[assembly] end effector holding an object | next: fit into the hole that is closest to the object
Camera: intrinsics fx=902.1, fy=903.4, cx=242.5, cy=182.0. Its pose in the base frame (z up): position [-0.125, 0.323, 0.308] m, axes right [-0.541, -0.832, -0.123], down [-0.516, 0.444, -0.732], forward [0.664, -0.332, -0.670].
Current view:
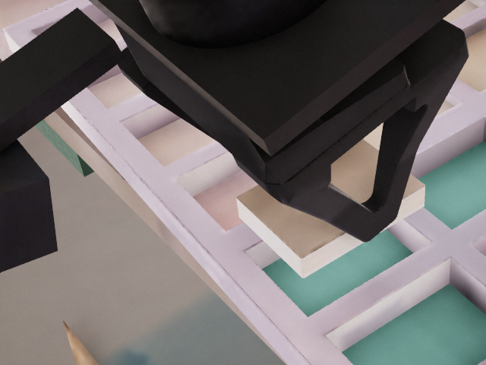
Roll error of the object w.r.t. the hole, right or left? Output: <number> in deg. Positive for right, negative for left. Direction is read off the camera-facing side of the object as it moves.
+1.2
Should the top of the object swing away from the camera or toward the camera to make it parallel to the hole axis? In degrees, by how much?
toward, 0.5°
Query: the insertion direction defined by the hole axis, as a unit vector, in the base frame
[0.00, 0.00, -1.00]
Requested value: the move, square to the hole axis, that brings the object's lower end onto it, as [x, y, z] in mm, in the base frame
[6.2, -5.5, 0.0]
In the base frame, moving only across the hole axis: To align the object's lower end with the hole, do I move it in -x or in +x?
+x
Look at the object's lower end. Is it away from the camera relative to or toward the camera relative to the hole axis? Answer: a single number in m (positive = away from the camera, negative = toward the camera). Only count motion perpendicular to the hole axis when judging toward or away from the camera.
-0.0082
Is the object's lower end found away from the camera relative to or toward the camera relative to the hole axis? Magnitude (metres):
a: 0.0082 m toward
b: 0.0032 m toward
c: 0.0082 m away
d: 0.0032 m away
a
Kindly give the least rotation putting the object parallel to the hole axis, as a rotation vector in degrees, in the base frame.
[-1, 0, 0]
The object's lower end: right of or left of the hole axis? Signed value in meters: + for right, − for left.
-0.0011
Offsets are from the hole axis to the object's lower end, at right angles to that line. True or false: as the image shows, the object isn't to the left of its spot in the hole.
False
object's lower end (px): (331, 211)
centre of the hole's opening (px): (336, 246)
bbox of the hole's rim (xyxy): [243, 184, 432, 318]
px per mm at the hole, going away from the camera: 2.0
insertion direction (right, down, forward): [0.12, 0.73, 0.67]
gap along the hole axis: 0.0263 m
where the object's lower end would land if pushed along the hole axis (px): (335, 263)
